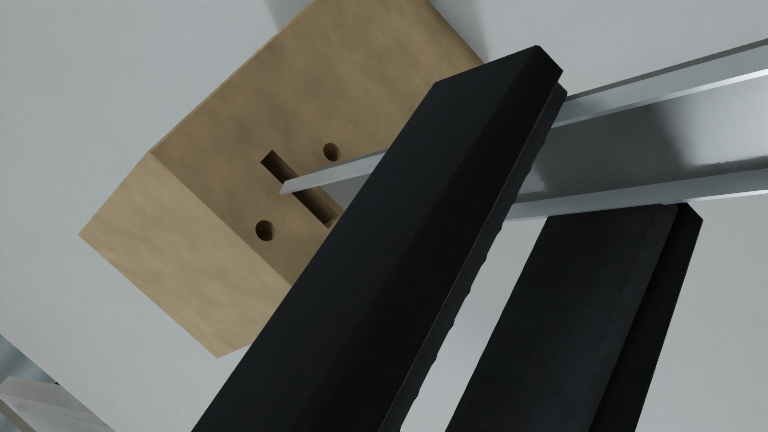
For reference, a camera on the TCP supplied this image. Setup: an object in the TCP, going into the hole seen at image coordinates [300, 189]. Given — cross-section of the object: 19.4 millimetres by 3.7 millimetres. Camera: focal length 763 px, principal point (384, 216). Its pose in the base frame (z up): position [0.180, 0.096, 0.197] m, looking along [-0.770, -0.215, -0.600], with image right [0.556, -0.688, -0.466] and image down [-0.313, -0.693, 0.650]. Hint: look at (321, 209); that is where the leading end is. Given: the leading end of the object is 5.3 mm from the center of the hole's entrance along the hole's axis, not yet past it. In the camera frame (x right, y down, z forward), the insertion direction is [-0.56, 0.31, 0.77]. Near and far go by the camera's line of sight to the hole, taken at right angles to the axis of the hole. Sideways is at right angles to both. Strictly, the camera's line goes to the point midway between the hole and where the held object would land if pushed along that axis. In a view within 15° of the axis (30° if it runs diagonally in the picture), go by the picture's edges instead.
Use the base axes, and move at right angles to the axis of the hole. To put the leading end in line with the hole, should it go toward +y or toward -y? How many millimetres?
5.2 mm +y
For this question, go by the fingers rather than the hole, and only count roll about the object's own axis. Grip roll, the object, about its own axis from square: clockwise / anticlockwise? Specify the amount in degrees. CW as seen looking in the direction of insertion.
6° anticlockwise
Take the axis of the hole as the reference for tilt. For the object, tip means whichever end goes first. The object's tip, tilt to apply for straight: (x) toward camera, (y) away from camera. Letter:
x
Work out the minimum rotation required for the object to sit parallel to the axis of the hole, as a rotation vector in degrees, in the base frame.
[0, 12, 8]
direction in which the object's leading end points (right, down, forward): [-0.54, 0.08, 0.84]
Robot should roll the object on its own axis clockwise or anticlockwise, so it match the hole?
clockwise
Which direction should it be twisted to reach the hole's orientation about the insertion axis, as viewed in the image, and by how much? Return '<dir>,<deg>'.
clockwise,17
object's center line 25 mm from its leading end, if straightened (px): (389, 165)
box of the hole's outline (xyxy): [260, 149, 338, 229]
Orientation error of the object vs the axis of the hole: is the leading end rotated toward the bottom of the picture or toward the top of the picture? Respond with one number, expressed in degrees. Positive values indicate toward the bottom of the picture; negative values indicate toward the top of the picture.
-10
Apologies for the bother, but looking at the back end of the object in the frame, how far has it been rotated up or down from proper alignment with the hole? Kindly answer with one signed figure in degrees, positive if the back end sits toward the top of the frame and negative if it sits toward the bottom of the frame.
-10°
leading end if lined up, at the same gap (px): (312, 180)
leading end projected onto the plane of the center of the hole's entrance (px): (308, 217)
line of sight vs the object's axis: 28°
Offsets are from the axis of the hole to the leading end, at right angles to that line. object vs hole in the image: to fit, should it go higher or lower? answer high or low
high
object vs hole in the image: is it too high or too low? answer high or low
low
